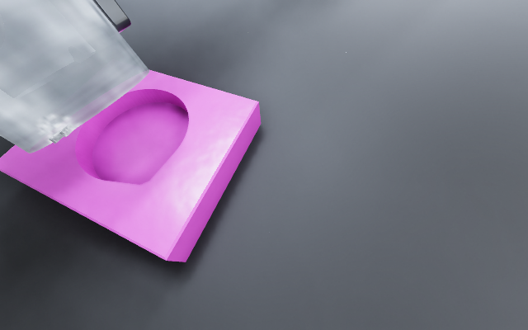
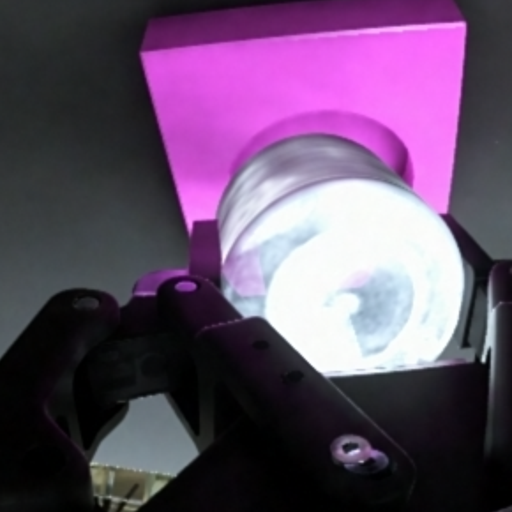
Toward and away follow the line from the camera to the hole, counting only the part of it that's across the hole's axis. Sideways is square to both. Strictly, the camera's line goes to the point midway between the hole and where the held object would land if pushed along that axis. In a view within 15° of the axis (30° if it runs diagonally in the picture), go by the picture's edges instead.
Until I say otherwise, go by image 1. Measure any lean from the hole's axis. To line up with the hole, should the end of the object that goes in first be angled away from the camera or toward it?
away
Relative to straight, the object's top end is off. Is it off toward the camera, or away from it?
away
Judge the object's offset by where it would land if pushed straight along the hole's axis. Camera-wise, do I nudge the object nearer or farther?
nearer
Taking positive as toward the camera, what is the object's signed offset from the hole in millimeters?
-1.4 mm
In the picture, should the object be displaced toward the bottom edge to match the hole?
No
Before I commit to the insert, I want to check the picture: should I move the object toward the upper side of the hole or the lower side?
Move it toward the upper side in the picture.
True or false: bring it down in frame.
False
